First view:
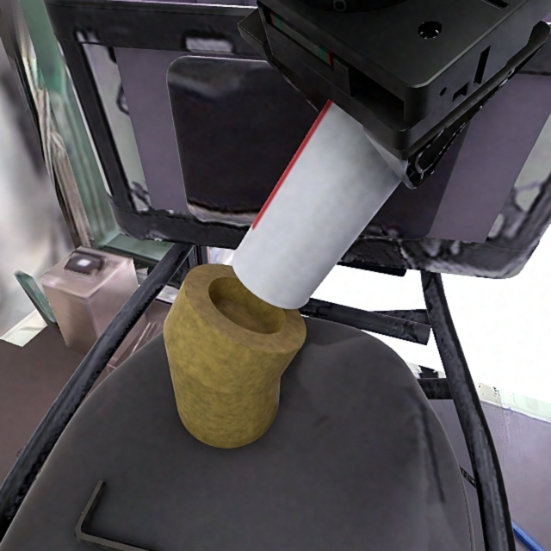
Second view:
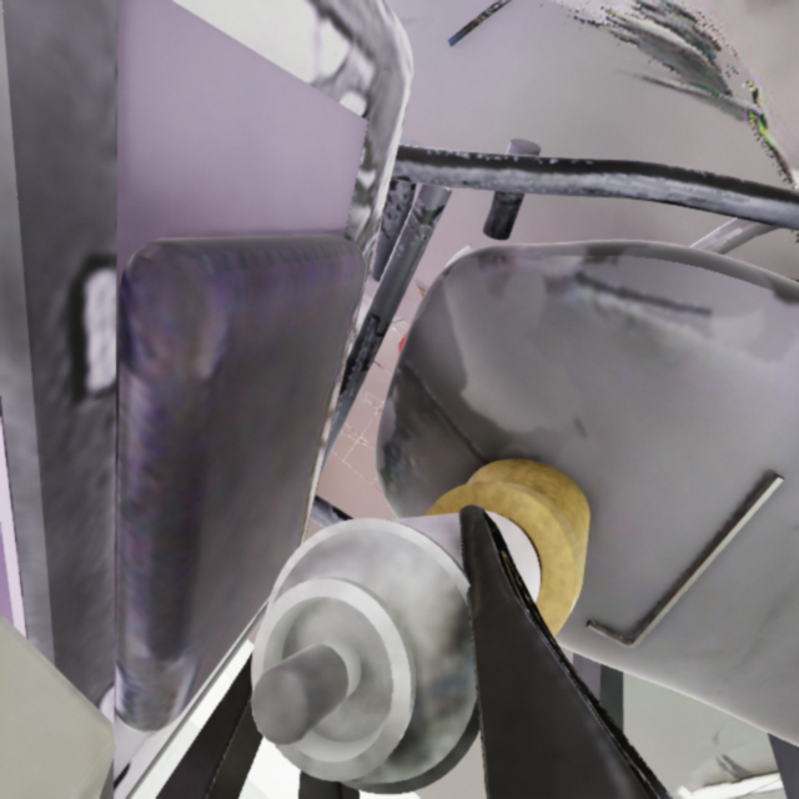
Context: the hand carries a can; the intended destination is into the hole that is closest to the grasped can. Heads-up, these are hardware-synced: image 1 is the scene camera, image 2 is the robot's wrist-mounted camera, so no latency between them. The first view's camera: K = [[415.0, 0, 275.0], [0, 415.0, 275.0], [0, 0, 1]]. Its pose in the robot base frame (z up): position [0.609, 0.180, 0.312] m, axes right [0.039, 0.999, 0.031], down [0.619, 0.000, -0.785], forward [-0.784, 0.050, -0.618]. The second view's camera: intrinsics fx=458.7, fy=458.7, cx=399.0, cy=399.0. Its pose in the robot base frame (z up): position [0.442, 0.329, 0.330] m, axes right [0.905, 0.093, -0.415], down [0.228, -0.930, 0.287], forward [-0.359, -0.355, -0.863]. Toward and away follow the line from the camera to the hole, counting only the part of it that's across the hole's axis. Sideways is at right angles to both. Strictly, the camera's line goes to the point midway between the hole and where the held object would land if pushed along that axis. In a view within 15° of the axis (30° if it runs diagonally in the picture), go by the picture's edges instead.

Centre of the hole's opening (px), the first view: [248, 303]
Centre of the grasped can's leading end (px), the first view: [270, 277]
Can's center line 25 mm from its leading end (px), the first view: [292, 245]
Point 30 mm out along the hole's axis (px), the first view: [270, 265]
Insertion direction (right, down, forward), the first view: [-0.46, 0.78, 0.42]
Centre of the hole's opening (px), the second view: [487, 566]
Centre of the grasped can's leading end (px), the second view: [480, 569]
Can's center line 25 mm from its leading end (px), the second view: [467, 578]
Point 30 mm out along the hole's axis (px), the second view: [468, 575]
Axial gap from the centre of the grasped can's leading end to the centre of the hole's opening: 24.3 mm
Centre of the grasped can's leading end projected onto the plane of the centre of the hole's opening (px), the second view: [494, 562]
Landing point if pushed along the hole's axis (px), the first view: [252, 308]
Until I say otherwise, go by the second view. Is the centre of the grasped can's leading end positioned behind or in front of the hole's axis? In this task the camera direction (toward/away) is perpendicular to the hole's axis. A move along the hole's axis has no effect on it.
In front
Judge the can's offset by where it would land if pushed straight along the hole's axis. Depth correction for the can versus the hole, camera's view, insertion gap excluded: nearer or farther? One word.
farther
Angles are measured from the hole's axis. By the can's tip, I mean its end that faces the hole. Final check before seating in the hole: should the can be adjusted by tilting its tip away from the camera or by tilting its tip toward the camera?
It should be adjusted by tilting its tip 5.3° toward the camera.
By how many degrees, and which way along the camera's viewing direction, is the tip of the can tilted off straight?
5.3° away from the camera
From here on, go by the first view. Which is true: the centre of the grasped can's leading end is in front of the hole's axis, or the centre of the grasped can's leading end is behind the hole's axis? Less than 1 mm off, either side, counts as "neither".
In front
